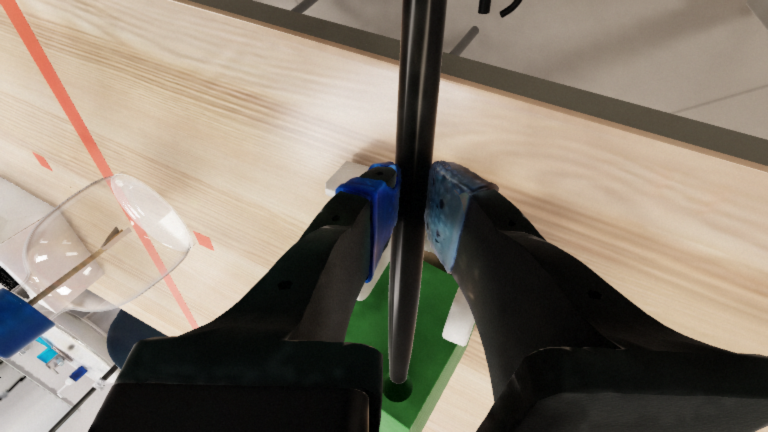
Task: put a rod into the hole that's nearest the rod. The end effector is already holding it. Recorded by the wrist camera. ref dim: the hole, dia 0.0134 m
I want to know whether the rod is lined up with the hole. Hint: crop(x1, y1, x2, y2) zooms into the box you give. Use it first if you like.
crop(370, 310, 480, 420)
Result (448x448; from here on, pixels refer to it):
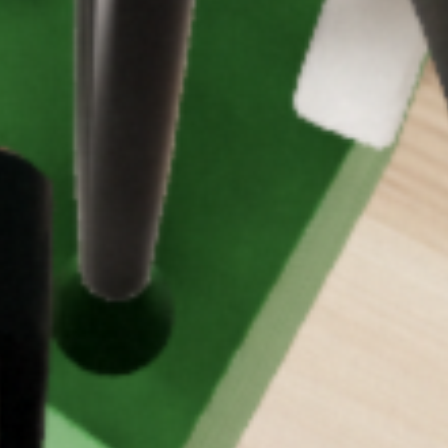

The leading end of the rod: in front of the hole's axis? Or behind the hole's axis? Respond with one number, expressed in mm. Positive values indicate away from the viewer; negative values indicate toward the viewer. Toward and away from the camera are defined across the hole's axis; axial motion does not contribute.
-0.3

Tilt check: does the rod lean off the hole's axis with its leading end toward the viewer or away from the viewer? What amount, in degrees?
18.5 deg toward

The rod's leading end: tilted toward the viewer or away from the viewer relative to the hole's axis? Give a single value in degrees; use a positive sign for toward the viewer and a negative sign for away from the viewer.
18.5

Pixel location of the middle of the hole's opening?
[110, 309]

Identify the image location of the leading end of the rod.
[114, 281]

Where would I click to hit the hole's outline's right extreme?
[174, 318]

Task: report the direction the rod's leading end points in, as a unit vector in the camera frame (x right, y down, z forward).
[-0.03, 0.90, 0.43]

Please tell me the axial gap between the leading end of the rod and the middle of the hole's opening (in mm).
7.6

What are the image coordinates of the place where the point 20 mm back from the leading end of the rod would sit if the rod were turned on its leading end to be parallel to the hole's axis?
[123, 191]

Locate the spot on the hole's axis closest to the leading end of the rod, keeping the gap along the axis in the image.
[113, 278]

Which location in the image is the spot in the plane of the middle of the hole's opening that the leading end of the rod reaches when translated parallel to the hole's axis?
[110, 312]
